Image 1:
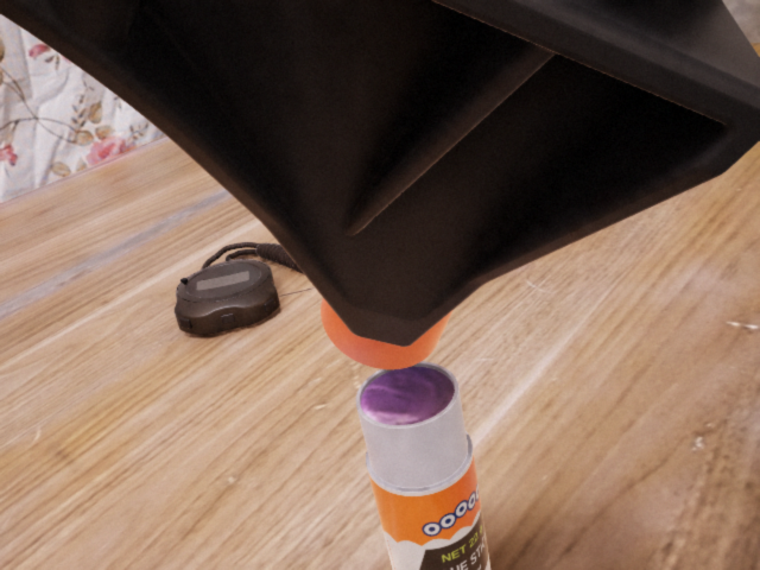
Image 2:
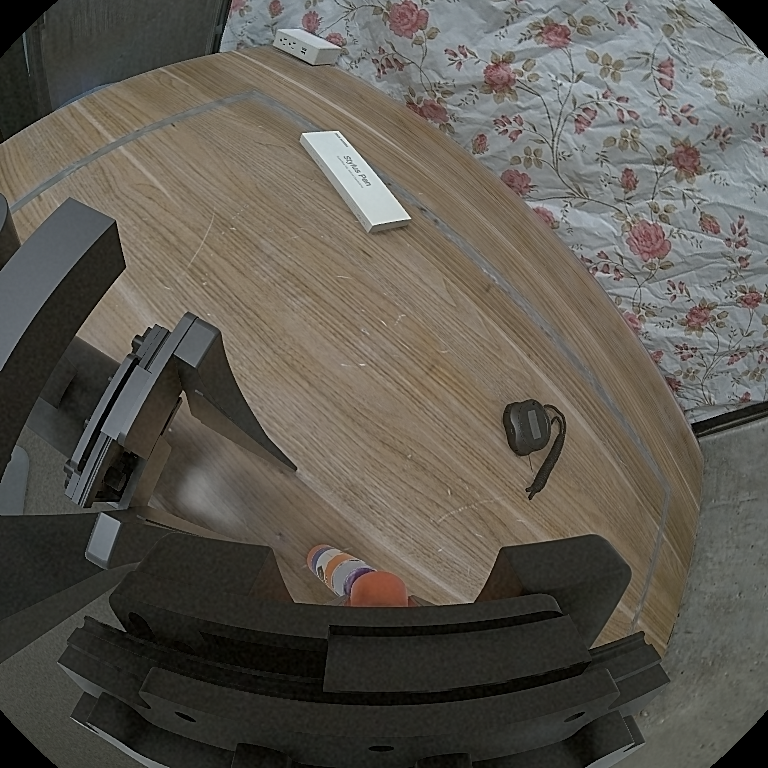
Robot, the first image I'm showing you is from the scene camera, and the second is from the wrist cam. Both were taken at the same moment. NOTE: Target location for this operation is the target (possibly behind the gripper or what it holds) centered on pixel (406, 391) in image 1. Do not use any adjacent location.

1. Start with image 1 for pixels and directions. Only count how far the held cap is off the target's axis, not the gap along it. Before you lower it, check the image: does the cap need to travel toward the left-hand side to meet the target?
No

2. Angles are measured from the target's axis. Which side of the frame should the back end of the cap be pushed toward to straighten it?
Left

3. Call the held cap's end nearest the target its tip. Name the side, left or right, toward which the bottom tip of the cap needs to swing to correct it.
right

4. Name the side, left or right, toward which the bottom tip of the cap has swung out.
left

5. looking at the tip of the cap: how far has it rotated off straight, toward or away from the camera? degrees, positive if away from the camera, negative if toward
+25°

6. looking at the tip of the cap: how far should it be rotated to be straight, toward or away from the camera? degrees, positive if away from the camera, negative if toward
-25°
